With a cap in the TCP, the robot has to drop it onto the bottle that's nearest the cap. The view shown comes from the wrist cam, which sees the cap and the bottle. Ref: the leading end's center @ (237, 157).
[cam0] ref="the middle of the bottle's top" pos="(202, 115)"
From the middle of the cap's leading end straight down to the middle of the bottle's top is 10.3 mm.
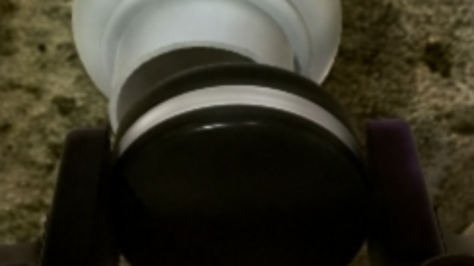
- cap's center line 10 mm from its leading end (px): (237, 203)
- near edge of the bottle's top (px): (202, 40)
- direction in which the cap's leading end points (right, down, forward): [0.04, -0.56, 0.83]
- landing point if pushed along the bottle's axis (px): (237, 114)
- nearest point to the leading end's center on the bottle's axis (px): (200, 158)
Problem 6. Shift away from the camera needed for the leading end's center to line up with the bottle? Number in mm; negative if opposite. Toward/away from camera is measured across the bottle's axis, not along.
0.3
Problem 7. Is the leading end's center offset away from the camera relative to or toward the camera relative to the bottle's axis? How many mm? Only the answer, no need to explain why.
toward, 0.3 mm
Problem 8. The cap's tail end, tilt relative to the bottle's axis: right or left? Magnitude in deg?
right, 1 degree
